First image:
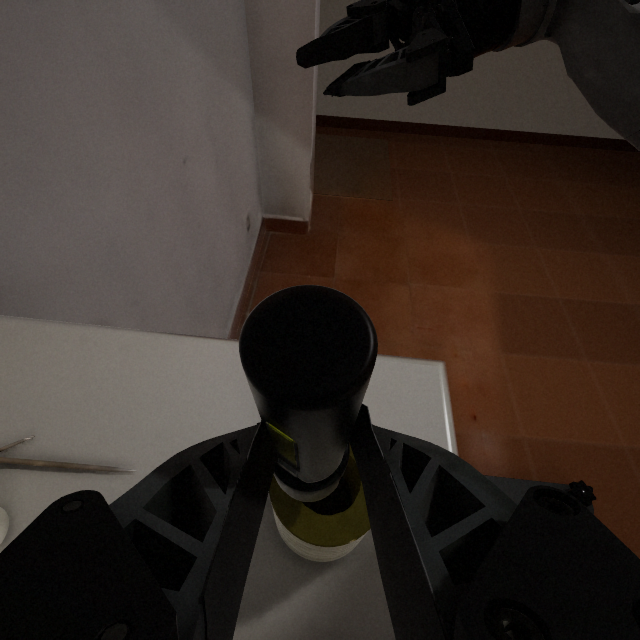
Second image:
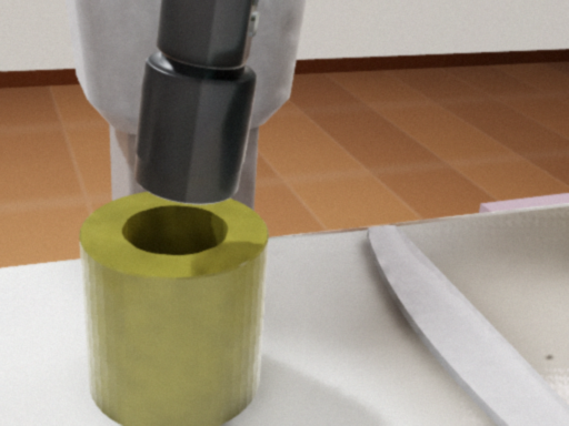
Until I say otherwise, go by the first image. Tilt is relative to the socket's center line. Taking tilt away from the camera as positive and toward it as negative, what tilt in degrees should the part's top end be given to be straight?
+7°

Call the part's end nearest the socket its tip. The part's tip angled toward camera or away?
away

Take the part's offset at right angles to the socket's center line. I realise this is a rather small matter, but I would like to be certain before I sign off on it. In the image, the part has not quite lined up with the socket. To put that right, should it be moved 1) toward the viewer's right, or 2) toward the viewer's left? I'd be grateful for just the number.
1

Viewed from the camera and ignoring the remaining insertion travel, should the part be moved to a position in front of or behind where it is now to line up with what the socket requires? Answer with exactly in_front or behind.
behind

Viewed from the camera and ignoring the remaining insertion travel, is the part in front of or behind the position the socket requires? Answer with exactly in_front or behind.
in_front
